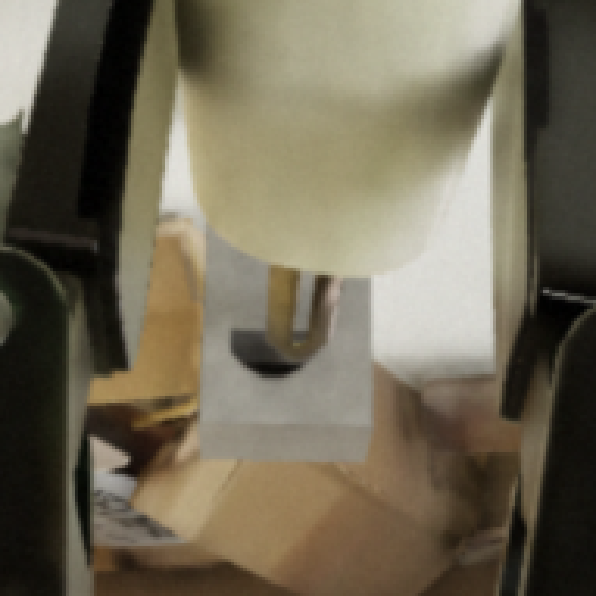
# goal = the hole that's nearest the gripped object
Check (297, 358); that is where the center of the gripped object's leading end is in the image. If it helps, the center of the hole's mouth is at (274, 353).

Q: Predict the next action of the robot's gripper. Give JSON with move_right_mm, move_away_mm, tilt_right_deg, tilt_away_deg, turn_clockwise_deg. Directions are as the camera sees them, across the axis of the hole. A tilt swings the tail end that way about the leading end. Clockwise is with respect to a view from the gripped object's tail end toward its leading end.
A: {"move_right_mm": -3.6, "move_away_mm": 3.2, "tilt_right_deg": -1, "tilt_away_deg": 1, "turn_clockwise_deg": 0}
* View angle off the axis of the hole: 16.1°
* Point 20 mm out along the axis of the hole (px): (276, 313)
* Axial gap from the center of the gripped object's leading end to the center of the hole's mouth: 0.9 cm
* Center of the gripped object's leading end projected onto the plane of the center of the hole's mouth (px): (295, 375)
